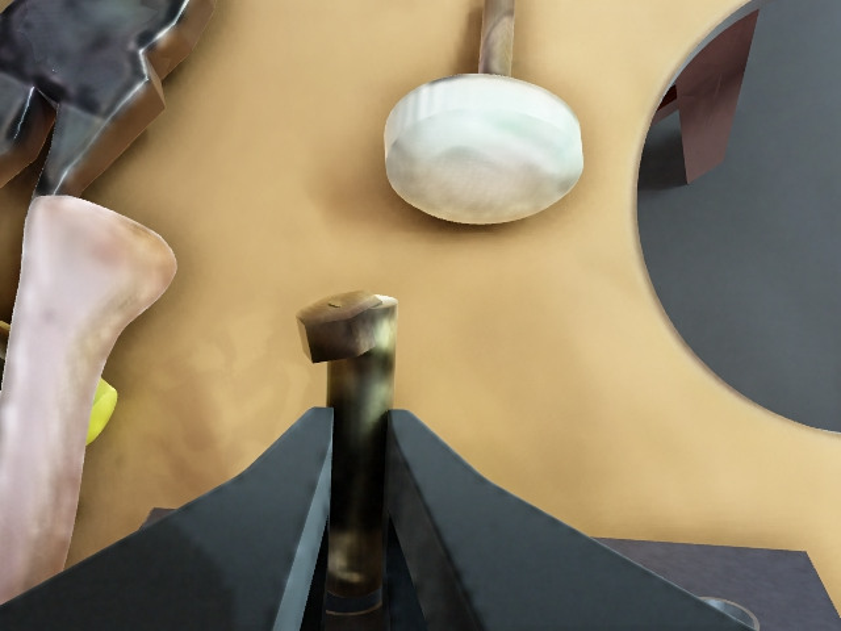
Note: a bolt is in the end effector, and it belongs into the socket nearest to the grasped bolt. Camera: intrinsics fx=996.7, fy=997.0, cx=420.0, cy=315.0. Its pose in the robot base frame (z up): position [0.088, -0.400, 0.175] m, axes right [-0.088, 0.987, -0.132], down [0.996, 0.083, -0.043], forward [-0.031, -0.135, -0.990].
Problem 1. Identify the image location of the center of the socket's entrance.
(346, 593)
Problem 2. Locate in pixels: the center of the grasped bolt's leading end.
(351, 587)
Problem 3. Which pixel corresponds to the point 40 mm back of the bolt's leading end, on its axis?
(357, 301)
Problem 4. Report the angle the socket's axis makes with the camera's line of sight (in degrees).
54.3°
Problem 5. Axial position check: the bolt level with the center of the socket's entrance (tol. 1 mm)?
yes
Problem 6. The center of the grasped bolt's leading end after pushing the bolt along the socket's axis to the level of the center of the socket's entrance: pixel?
(351, 593)
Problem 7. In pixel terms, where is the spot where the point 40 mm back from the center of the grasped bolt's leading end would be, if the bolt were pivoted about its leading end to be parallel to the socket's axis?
(354, 309)
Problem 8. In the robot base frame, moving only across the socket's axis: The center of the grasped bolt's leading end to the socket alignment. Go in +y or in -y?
-y
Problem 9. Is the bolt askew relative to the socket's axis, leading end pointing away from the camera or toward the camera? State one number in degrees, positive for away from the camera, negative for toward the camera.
-4.6
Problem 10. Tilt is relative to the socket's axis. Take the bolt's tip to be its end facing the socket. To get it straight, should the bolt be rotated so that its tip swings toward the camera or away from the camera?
Away from the camera
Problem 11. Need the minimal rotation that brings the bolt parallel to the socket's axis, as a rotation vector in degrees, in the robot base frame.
[0, 5, 0]
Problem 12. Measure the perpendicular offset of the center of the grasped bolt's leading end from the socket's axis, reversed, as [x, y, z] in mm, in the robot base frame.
[0.0, -0.7, 0.1]
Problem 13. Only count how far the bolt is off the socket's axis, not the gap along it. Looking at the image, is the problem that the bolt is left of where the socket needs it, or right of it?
It's right of it.
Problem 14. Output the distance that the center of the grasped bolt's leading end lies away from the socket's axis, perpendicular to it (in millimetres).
0.7 mm
